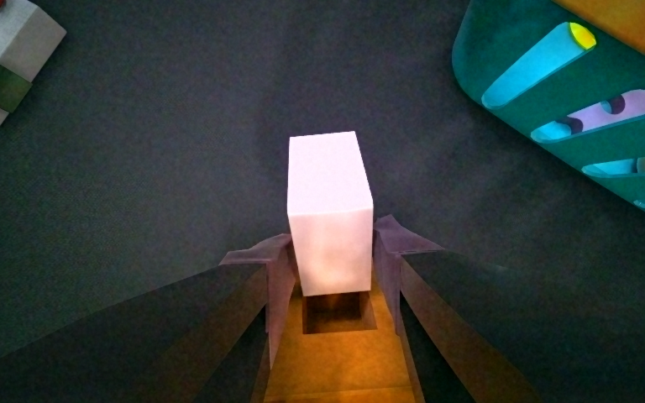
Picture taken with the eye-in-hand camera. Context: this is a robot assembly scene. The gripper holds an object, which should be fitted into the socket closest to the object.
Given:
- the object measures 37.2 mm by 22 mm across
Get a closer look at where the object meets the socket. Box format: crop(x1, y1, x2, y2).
crop(210, 50, 530, 370)
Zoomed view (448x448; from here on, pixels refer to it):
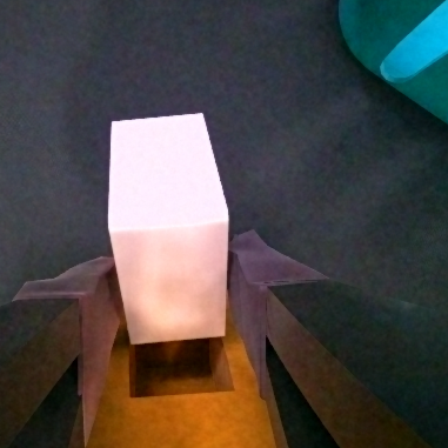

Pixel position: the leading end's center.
(171, 281)

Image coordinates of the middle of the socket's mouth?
(175, 340)

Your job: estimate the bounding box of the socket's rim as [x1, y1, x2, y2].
[128, 298, 236, 398]

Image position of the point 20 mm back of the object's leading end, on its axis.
(167, 222)

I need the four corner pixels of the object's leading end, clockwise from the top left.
(129, 235), (204, 228), (225, 339), (131, 347)

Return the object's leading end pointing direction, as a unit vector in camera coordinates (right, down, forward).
[0.07, 0.76, 0.65]

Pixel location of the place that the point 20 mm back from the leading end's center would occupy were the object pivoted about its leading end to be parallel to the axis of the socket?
(168, 207)

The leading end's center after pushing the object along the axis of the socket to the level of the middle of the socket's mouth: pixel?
(173, 320)

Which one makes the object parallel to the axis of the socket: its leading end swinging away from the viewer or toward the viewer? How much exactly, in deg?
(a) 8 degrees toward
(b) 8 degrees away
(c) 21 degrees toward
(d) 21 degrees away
c

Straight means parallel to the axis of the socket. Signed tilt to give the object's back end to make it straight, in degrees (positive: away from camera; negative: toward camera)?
+21°

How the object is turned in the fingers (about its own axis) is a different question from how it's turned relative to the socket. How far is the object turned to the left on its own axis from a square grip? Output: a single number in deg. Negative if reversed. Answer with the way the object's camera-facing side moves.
-4

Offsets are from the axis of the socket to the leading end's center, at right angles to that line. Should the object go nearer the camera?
Yes

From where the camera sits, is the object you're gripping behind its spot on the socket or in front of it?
Behind

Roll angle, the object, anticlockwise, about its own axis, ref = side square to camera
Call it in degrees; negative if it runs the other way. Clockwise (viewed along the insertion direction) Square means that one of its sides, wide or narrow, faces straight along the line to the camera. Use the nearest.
1

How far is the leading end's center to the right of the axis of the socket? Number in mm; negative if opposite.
-0.3

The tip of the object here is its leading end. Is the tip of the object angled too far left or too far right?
Too far right

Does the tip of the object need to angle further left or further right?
Further left

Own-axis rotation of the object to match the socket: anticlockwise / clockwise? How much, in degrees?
1 degree anticlockwise
